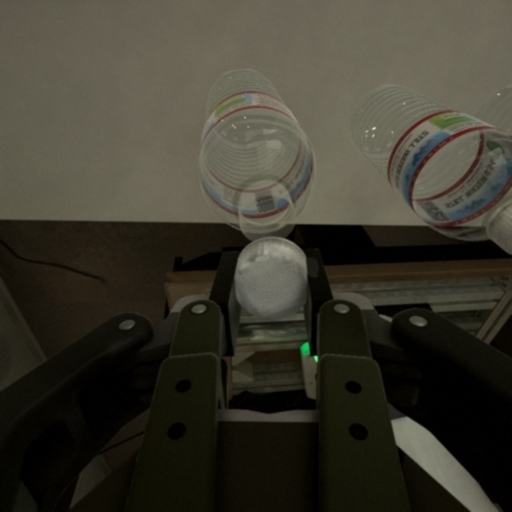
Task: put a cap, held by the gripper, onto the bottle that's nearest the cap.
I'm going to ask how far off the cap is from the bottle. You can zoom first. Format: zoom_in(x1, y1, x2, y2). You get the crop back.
zoom_in(180, 110, 370, 300)
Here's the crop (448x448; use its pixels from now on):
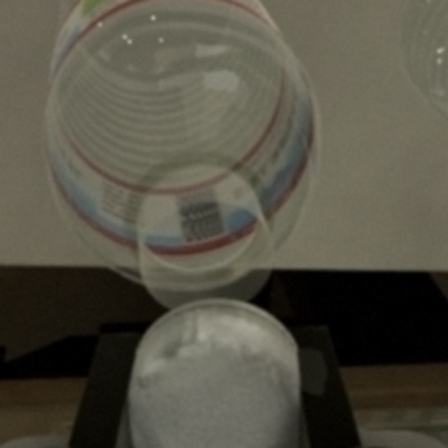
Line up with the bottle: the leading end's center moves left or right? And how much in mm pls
2.2 mm right
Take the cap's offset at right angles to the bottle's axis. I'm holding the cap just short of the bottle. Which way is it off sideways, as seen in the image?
Left.
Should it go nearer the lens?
Yes
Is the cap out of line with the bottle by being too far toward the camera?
No
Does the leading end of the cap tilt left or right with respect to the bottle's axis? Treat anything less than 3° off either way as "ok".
right
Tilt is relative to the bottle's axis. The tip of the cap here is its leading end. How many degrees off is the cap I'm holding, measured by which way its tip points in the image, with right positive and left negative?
6.5°
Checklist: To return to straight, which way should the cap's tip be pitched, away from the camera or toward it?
The tip should be pitched 13.5° toward the camera.
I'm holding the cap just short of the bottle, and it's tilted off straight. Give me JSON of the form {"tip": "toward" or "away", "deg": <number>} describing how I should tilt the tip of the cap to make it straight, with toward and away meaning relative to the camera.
{"tip": "toward", "deg": 13.5}
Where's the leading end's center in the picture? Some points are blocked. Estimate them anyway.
[217, 376]
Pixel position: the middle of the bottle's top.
[199, 225]
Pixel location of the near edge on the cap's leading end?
[203, 299]
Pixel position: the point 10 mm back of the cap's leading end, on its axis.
[216, 407]
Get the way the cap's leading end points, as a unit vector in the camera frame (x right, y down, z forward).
[0.07, -0.44, 0.89]
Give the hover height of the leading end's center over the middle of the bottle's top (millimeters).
34.6
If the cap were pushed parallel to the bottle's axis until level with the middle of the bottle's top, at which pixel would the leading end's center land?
[196, 265]
